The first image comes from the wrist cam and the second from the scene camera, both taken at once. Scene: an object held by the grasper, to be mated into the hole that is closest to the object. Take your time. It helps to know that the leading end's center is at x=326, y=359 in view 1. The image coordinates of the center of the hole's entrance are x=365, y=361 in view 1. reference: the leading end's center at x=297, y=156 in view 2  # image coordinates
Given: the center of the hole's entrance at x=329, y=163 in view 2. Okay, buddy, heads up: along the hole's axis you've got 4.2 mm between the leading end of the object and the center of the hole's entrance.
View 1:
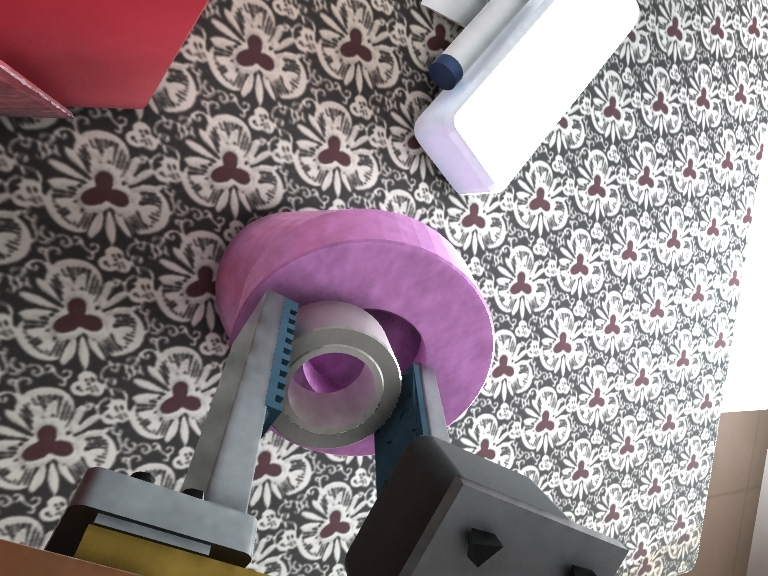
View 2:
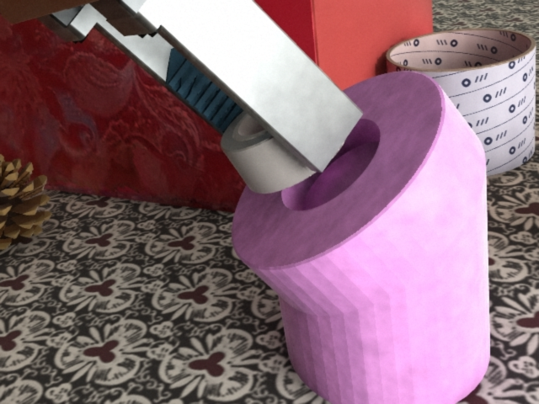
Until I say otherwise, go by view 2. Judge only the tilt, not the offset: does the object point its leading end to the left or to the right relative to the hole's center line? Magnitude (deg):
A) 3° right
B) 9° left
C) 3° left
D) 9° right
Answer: B
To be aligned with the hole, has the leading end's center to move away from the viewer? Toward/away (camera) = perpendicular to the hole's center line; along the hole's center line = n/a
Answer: No
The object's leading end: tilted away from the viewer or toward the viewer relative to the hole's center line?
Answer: Toward
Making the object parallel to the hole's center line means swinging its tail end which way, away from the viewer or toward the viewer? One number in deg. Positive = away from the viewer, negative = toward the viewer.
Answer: -3
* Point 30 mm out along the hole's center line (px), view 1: x=372, y=427
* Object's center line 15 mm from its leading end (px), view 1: x=331, y=384
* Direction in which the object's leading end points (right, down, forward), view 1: [-0.18, -0.36, 0.92]
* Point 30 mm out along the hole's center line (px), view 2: x=272, y=100
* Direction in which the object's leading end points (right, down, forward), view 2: [0.52, 0.75, 0.42]
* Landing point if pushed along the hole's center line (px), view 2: x=305, y=164
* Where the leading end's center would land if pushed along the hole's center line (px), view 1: x=326, y=351
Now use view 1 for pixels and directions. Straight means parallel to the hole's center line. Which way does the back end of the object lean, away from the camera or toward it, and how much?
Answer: Toward the camera, 8 degrees.
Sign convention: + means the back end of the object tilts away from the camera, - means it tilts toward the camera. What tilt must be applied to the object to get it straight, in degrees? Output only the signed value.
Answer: +8
